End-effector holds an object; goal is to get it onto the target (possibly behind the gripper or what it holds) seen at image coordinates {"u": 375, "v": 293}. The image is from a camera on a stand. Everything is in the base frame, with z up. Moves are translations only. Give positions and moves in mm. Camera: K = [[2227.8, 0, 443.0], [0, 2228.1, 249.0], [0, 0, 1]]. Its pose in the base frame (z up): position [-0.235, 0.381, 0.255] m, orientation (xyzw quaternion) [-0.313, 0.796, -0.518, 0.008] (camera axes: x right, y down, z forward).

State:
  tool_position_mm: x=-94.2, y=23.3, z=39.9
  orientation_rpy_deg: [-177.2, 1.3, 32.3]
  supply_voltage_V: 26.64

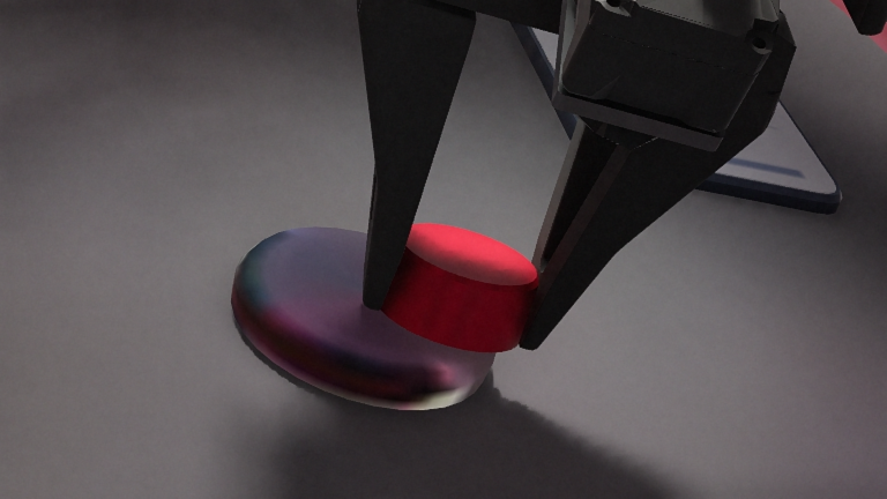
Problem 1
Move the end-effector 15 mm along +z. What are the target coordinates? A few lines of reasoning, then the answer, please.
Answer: Now at x=-94.2, y=23.3, z=39.9
Move by x=0.0, y=0.0, z=15.0
x: -94.2 + 0.0 = -94.2
y: 23.3 + 0.0 = 23.3
z: 39.9 + 15.0 = 54.9
=> x=-94.2, y=23.3, z=54.9
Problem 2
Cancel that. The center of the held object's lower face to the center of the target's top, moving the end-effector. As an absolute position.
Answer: x=-77.7, y=23.6, z=35.8
